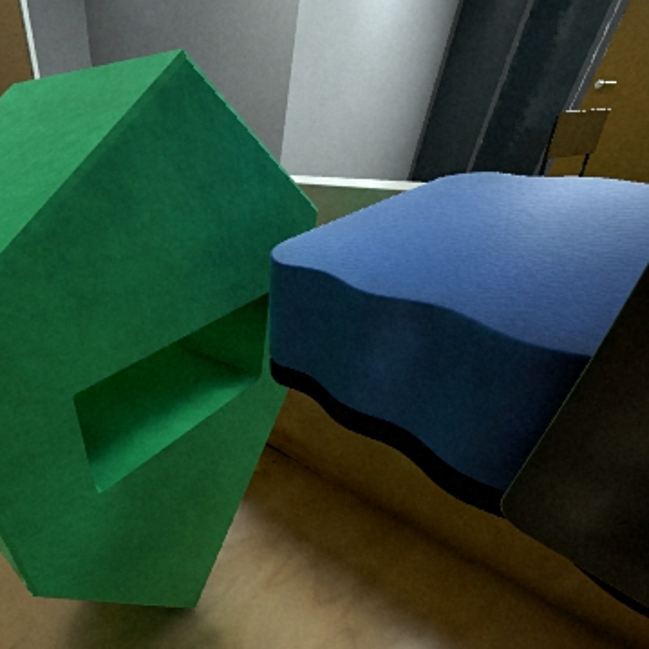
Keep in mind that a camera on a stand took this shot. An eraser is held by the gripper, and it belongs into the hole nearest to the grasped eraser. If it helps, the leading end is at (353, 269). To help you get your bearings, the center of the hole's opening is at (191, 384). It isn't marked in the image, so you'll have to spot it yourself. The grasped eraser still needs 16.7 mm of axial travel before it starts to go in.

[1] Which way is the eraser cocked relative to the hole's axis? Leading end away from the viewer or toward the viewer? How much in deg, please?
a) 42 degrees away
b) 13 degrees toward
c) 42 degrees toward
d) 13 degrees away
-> d
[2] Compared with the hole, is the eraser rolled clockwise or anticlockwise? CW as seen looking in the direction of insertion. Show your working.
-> Across its leading end, its midline runs from (345, 320) to (363, 206)
Matched to the hole, that would run from (340, 322) to (368, 204)
So it's rolled about 6° anticlockwise
=> Anticlockwise
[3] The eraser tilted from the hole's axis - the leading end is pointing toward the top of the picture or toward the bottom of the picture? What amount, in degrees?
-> Up, 7 degrees
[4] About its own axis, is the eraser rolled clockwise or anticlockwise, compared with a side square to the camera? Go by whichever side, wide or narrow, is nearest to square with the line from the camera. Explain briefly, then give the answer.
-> Across its leading end, its midline runs from (345, 320) to (363, 206)
Square to the camera, that would run from (328, 324) to (381, 205)
So it's rolled about 27° anticlockwise
=> Anticlockwise
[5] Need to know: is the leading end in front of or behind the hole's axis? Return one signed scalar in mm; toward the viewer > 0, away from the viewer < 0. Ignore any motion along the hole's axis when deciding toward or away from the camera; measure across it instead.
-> -15.8
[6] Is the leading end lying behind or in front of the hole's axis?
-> Behind
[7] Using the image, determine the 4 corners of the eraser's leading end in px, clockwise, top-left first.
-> (265, 245), (443, 174), (413, 285), (263, 363)
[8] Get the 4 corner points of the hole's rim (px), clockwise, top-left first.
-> (71, 395), (270, 290), (260, 378), (97, 496)
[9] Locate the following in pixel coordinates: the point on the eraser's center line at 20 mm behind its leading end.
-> (461, 299)
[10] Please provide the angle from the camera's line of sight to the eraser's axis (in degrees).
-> 57 degrees
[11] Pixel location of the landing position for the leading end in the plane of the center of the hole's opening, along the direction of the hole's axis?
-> (278, 255)
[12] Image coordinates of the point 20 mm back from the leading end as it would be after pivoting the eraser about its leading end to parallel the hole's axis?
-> (474, 291)
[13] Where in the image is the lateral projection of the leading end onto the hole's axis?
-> (258, 416)
